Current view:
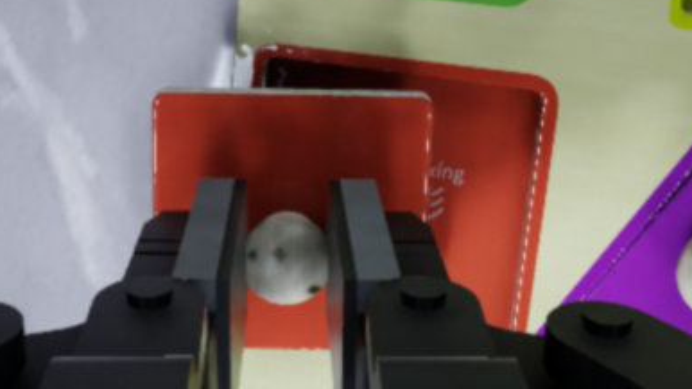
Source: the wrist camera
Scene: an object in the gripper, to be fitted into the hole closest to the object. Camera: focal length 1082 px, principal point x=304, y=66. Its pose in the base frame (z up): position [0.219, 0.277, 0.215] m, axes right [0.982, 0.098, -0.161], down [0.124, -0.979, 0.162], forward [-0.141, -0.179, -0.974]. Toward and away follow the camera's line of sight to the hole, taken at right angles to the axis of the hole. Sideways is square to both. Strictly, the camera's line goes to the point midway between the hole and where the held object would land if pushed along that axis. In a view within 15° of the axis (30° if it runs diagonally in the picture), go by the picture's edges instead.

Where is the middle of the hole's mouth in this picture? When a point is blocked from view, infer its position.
x=385, y=208
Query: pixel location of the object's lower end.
x=290, y=217
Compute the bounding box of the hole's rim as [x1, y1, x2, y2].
[238, 54, 546, 360]
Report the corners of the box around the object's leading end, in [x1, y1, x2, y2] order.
[153, 85, 431, 341]
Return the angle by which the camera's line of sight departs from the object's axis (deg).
23 degrees
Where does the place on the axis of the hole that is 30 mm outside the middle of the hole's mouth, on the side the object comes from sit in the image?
x=365, y=273
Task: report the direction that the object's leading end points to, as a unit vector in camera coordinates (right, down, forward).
[0.00, -0.25, 0.97]
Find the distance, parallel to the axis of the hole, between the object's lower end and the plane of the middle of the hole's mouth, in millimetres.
8 mm
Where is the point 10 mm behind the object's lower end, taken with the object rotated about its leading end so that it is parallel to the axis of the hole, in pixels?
x=278, y=238
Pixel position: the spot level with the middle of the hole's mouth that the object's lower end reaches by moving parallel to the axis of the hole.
x=299, y=203
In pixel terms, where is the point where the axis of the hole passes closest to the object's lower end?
x=381, y=223
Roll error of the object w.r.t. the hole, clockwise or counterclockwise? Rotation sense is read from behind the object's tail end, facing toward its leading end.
Counterclockwise
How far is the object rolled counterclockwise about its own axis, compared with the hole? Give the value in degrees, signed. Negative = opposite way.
4
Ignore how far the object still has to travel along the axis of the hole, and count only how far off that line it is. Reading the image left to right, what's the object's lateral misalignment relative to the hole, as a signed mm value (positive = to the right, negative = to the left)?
-13 mm
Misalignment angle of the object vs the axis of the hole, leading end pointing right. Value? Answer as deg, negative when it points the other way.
-11
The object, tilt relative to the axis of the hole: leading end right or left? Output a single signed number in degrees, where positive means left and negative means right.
11
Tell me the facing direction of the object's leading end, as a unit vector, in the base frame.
[-0.17, 0.07, -0.98]
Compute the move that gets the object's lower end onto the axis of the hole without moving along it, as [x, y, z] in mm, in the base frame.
[14.0, 1.2, 0.0]
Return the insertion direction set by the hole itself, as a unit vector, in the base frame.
[0.00, 0.00, -1.00]
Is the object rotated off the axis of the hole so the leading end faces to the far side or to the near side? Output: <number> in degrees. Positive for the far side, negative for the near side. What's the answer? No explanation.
-1
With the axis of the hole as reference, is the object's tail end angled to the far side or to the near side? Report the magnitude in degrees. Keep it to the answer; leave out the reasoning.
Far side, 1 degree
